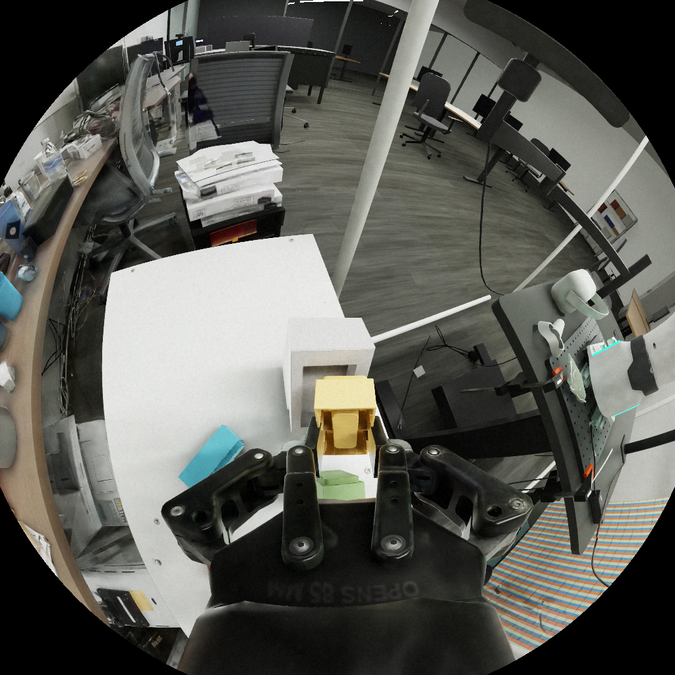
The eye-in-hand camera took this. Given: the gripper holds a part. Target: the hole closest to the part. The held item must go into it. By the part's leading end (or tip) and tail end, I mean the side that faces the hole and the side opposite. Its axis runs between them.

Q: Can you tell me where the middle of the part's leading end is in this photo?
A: x=344, y=403
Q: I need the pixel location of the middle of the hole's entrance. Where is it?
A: x=325, y=400
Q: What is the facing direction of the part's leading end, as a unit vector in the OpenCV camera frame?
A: [0.00, -0.66, 0.75]
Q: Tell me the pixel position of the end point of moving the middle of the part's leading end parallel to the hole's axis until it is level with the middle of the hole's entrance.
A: x=342, y=396
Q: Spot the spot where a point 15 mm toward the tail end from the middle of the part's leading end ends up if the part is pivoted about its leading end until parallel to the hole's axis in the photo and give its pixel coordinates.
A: x=349, y=422
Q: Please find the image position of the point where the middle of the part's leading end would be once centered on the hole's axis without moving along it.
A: x=326, y=407
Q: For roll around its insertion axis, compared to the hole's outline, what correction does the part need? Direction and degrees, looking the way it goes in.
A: Clockwise 9°
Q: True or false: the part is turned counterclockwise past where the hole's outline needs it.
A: True
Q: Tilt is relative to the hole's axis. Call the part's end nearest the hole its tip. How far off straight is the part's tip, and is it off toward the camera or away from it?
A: 2°, toward the camera
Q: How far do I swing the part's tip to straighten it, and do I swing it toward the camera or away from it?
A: 2°, away from the camera
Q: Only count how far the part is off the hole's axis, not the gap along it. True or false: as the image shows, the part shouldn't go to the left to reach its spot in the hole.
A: False
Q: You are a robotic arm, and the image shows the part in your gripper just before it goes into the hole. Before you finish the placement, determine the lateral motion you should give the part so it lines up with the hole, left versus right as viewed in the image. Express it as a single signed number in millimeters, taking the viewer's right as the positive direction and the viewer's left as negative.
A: -12 mm
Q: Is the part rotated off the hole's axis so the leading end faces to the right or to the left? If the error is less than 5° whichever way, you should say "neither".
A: Right
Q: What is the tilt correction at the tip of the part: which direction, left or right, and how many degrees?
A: Left, 11°
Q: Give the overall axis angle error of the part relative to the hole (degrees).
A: 11
